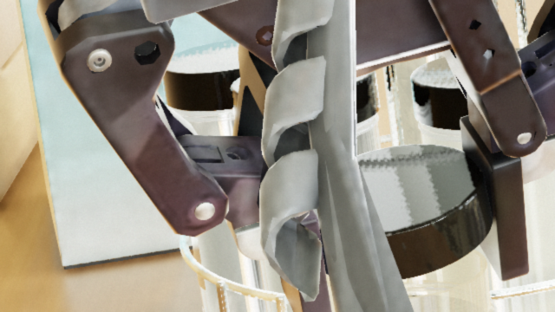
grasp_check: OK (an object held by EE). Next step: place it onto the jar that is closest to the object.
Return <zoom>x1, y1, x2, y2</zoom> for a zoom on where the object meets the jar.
<zoom>240, 42, 510, 312</zoom>
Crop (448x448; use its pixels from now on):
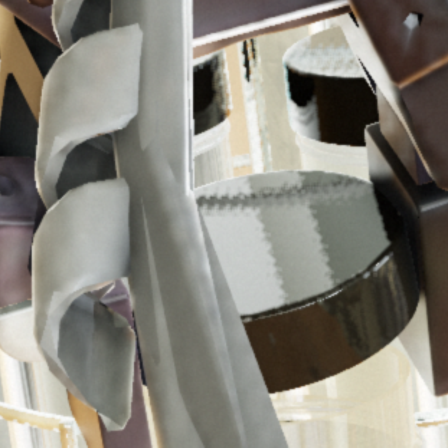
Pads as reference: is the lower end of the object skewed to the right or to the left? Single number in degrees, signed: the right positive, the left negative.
2
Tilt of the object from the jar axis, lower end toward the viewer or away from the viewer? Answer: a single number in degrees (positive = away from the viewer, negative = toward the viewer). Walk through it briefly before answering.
If it were straight, the object would be seen about 71° from end-on
It's seen about 62° from end-on
Its rear end leans 71 - 62 = 9° toward the viewer, so its lower end points away from the viewer
Answer: 9
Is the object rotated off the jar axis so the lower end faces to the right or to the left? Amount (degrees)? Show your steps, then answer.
Lower end at (265, 317)
10 mm back along its center line: (251, 257)
If it were straight, that would be at (259, 251)
The difference has a component of 7.7 px to the left
At about 7.05 px/mm, that's 7.7 / 7.05 = 1.1 mm
Its rear end leans asin(1.1 / 10) = 6° that way, so its lower end points to the right
Answer: right, 6 degrees
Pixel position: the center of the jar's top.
(273, 377)
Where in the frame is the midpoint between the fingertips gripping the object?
(274, 405)
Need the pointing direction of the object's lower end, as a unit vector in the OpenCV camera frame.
[0.22, 0.88, 0.43]
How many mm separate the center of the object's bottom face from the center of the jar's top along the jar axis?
9.1 mm
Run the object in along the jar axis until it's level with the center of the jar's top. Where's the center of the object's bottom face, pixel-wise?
(270, 377)
